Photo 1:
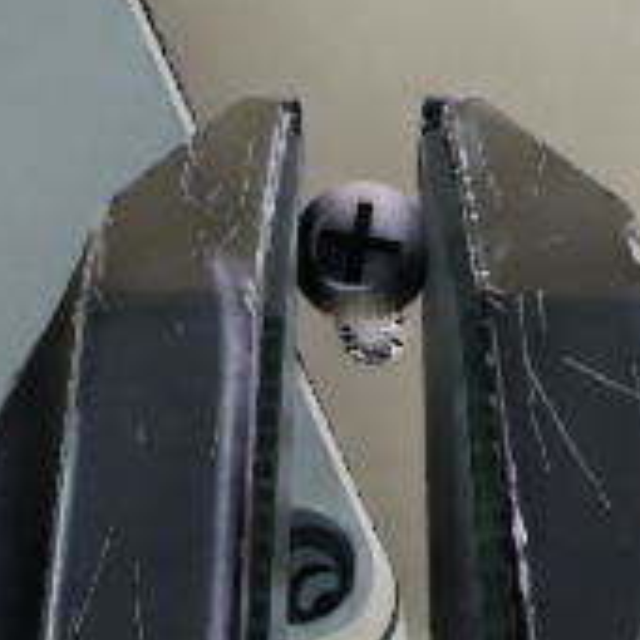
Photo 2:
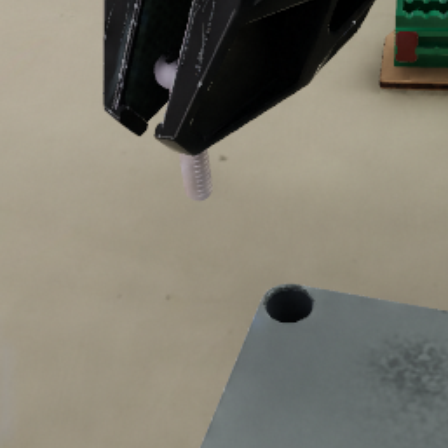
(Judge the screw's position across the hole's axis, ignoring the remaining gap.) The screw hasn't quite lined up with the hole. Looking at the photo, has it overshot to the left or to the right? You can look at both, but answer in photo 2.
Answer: It has overshot to the left.

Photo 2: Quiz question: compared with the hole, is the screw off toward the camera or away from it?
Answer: Toward it

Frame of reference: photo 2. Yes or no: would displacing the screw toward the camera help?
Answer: No

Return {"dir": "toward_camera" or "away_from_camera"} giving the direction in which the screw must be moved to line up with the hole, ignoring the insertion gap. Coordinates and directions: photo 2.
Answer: {"dir": "away_from_camera"}
